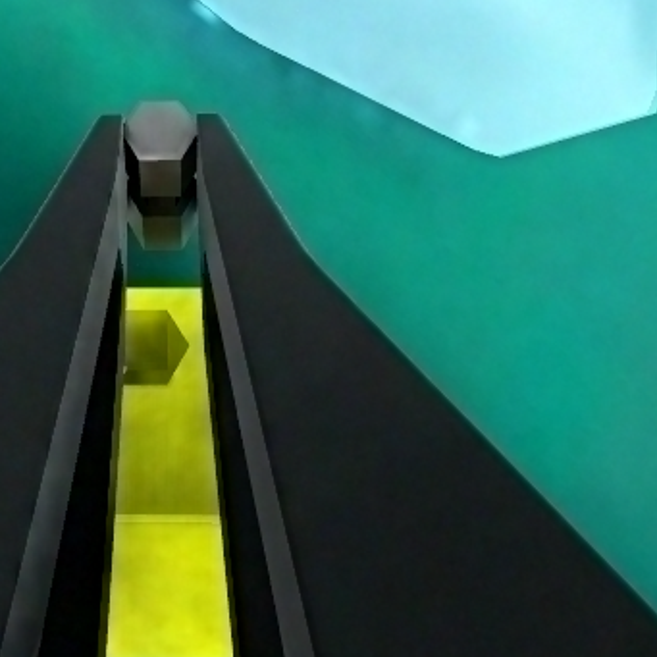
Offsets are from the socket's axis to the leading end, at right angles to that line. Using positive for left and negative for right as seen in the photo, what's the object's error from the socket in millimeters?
-3.1 mm

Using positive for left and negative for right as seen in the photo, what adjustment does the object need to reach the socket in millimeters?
+3.1 mm

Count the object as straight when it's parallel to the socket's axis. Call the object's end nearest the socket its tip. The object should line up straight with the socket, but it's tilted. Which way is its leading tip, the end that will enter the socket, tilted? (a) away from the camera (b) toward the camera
a

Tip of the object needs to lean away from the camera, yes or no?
No
